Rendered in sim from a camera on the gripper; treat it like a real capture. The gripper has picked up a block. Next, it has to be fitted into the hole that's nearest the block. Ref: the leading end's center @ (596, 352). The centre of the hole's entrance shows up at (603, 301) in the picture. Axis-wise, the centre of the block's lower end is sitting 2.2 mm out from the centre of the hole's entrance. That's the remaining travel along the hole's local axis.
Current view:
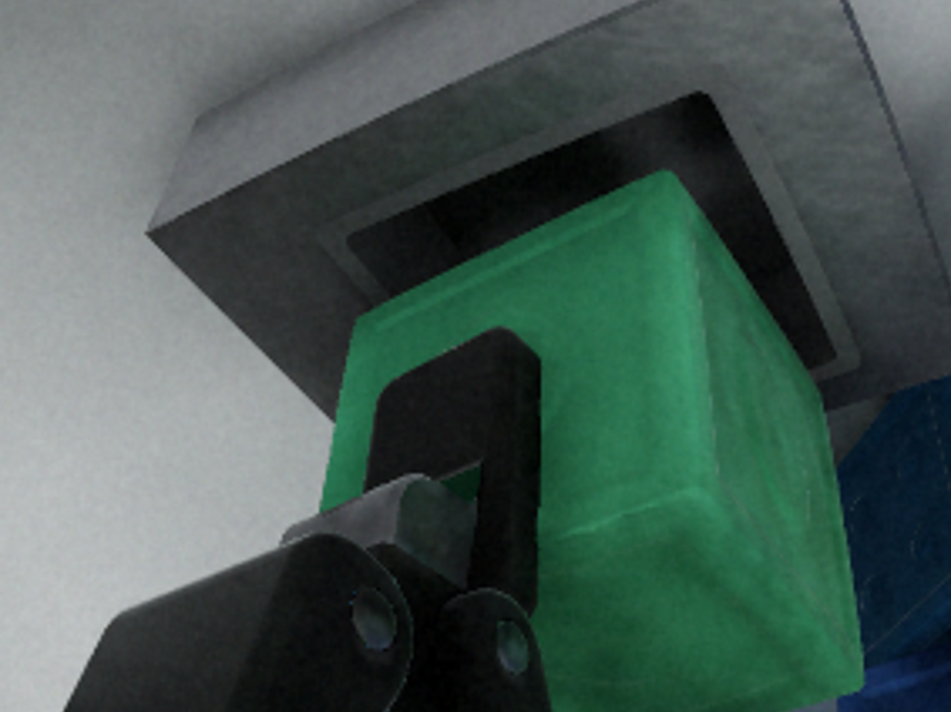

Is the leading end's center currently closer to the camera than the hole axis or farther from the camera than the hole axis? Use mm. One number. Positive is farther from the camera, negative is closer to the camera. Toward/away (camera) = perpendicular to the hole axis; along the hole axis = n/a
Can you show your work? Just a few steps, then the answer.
Leading end at (596, 352), hole at (603, 301)
Gap along the axis ≈ 2.2 mm
Pushed straight in, it lands at (596, 342)
Its miss has a component of 41.4 px farther from the camera
Scale that way ≈ 4.62 px/mm
Offset = 41.4 / 4.62 = 9.0 mm
Answer: 9.0
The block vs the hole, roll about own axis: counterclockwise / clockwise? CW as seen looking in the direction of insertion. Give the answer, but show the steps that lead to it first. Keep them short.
Across its leading end, its midline runs from (454, 412) to (755, 286)
Matched to the hole, that would run from (447, 405) to (761, 295)
So it's rolled about 4° counterclockwise
Answer: counterclockwise
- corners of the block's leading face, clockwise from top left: (350, 314), (669, 158), (822, 389), (541, 494)
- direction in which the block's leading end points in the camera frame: [0.06, -0.74, 0.66]
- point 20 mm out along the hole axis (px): (603, 403)
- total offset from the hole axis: 9.0 mm
